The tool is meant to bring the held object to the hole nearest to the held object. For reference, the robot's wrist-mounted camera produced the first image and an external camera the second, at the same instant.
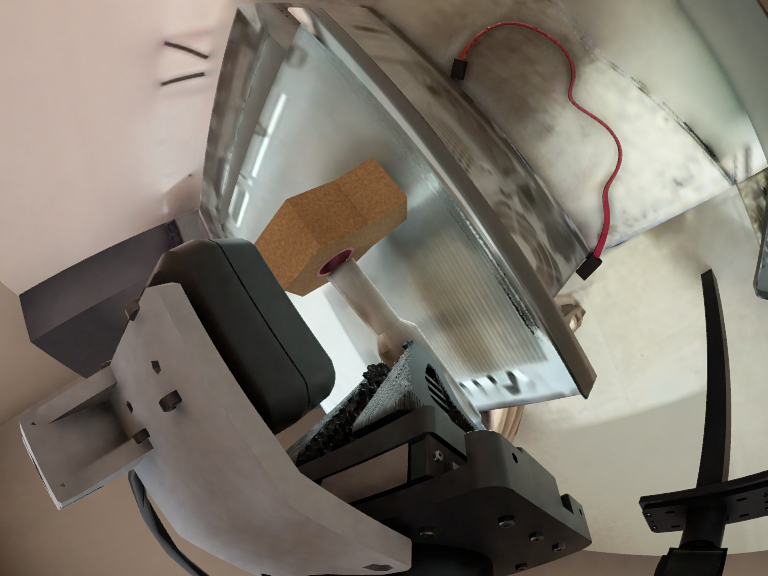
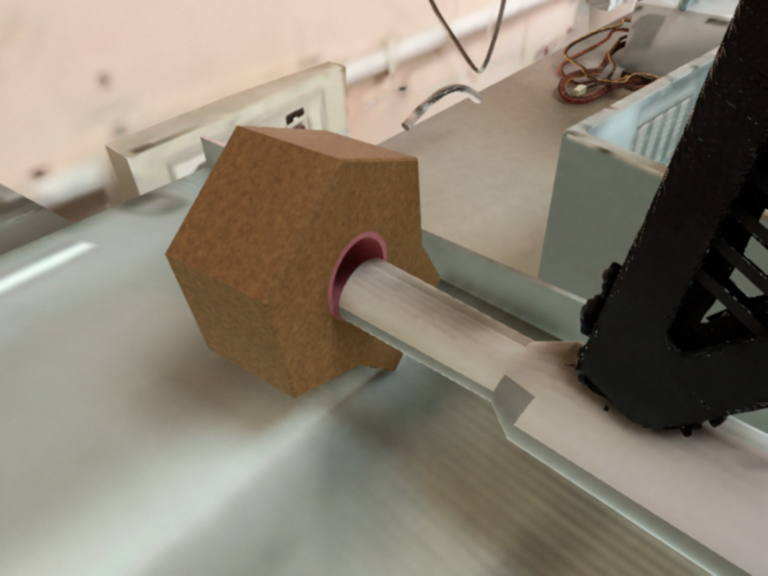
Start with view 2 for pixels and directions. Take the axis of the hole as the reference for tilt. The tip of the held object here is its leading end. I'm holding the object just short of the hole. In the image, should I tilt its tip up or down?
Down
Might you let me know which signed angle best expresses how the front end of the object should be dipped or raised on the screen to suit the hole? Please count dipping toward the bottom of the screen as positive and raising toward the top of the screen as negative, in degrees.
+5°
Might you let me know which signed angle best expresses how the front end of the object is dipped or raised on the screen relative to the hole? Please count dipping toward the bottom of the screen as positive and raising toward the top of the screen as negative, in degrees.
-5°
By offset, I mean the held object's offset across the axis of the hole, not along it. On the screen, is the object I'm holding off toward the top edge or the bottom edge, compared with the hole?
bottom
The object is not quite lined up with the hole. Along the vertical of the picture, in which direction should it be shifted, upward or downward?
Upward
